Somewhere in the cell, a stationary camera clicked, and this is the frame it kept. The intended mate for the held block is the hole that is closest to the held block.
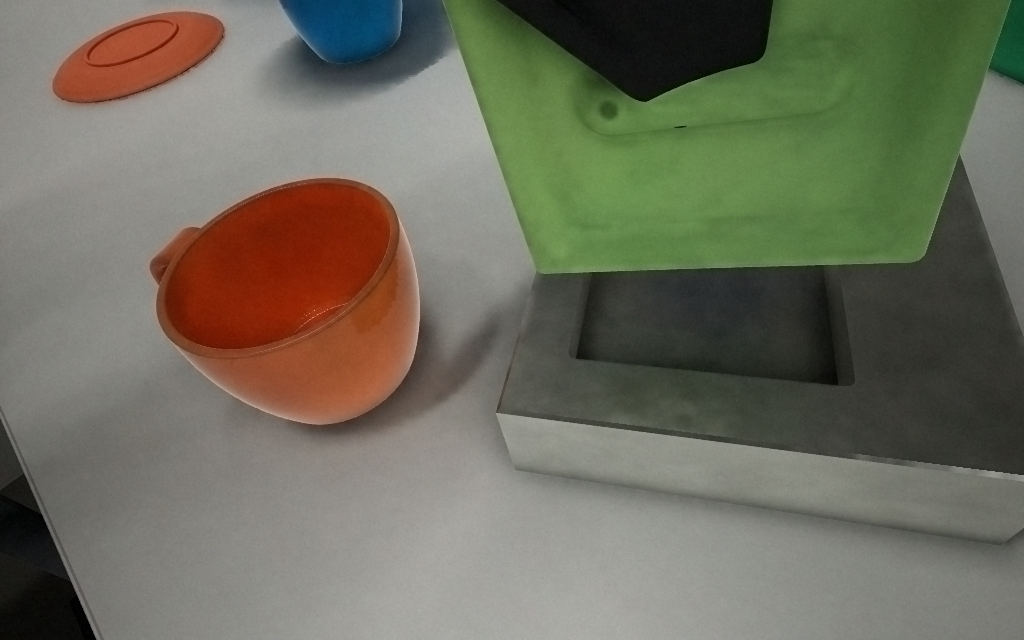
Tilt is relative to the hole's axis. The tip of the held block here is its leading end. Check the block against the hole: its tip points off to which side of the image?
Right
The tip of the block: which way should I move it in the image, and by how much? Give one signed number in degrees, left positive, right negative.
7°
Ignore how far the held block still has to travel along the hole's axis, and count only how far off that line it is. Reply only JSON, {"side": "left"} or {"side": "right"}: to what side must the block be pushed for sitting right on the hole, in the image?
{"side": "right"}
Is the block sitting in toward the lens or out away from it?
in
